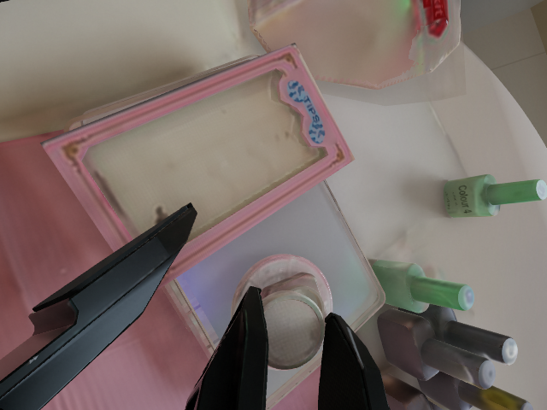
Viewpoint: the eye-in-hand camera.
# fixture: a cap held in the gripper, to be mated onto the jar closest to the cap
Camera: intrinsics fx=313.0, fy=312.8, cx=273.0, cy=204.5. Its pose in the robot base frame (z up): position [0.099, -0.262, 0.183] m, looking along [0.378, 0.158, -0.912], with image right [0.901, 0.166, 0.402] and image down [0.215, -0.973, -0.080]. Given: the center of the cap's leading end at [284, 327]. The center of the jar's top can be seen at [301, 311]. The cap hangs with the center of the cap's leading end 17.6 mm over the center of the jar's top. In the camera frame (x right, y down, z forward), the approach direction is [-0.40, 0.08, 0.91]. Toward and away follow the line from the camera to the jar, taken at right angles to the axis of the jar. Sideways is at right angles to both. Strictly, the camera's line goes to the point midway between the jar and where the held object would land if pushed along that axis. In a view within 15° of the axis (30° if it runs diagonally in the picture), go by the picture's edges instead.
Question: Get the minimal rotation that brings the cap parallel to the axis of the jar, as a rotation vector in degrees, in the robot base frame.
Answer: [-2, 8, 0]
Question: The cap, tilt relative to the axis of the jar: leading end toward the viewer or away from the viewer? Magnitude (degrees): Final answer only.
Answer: away, 6.9 deg
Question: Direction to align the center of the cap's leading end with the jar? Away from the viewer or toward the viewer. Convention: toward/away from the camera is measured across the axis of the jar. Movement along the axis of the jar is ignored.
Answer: away
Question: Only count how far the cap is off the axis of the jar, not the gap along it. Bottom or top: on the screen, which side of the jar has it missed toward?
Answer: bottom
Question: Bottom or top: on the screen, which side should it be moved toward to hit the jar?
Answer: top
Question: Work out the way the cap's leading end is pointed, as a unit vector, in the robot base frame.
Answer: [0.14, 0.03, -0.99]
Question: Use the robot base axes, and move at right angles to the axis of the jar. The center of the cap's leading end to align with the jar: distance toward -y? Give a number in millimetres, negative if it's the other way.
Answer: -4
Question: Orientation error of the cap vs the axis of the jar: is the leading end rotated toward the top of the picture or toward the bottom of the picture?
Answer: up
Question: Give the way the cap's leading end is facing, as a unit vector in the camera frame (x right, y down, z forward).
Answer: [-0.27, 0.08, 0.96]
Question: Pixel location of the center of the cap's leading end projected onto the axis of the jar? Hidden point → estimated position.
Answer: [321, 321]
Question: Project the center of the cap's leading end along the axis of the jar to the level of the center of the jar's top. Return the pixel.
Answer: [267, 316]
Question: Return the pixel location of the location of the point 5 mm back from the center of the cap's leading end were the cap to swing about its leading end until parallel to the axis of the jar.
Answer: [289, 330]
